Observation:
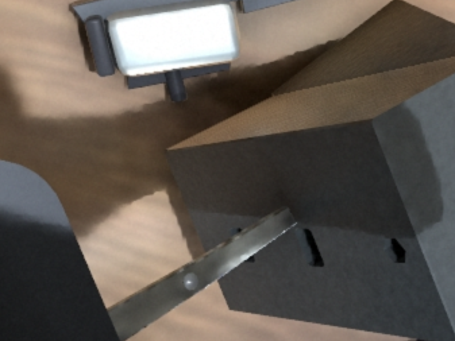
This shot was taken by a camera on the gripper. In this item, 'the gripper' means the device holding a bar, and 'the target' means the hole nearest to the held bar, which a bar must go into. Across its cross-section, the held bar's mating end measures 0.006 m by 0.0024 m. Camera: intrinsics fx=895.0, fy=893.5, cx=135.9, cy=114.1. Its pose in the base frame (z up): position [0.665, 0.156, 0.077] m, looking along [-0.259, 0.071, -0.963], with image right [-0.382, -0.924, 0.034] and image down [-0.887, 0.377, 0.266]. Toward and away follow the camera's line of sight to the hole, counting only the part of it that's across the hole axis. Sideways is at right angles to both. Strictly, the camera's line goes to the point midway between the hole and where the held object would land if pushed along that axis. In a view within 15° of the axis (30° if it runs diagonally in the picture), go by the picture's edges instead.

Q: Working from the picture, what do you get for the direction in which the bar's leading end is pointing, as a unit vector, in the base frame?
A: [-0.08, -0.84, -0.53]
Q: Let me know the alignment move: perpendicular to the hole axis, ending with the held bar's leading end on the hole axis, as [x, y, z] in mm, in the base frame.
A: [-9.1, -0.2, 1.9]
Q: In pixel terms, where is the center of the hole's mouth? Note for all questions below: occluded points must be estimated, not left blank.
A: (309, 247)
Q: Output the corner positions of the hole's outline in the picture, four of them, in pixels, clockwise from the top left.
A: (293, 228), (310, 228), (325, 267), (308, 265)
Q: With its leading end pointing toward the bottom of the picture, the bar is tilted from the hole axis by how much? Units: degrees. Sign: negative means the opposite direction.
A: -1
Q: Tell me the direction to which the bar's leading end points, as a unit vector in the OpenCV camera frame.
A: [0.79, -0.39, 0.47]
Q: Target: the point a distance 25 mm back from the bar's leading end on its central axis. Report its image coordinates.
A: (212, 263)
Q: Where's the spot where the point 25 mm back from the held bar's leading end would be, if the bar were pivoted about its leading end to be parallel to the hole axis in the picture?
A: (210, 261)
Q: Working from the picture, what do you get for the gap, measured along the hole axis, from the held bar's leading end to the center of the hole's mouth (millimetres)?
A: 1.0
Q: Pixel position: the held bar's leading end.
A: (291, 214)
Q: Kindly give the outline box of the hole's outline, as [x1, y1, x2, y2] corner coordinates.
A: [293, 228, 325, 267]
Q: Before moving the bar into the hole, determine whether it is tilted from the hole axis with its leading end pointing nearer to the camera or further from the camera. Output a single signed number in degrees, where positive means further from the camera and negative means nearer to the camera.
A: 1
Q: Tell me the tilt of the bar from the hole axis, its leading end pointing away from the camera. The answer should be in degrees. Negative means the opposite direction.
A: 1
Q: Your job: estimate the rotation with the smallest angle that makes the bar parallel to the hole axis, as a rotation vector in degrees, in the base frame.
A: [-1, 0, -1]
